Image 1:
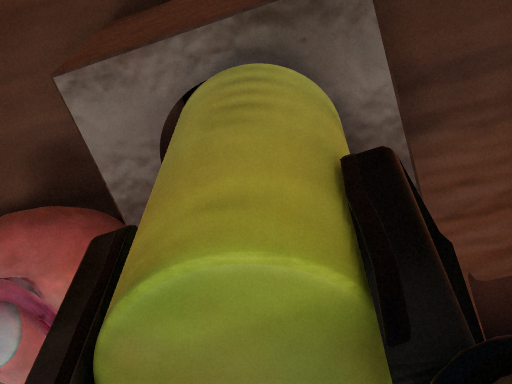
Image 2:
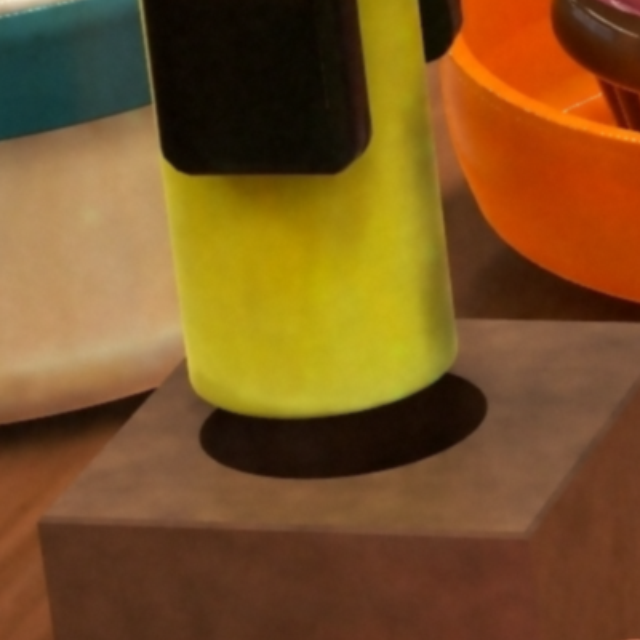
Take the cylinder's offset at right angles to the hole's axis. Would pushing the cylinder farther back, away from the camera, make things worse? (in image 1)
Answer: No
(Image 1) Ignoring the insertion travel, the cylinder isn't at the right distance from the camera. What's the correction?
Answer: Move it farther from the camera.
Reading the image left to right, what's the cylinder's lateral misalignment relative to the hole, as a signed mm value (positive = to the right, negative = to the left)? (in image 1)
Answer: +3 mm
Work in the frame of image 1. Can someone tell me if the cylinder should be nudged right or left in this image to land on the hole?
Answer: It should be nudged left.
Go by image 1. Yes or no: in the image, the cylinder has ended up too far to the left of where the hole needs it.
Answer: No
